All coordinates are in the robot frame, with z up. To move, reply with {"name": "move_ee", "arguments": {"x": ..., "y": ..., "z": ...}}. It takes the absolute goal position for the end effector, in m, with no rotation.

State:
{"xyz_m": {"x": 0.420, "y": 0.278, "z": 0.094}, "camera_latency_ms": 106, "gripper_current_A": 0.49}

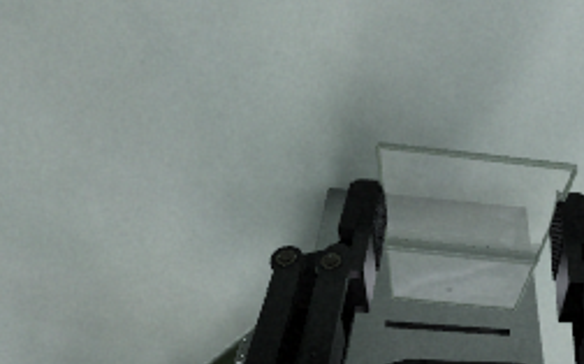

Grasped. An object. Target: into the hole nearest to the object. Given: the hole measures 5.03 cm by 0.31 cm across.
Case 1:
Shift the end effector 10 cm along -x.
{"name": "move_ee", "arguments": {"x": 0.320, "y": 0.278, "z": 0.094}}
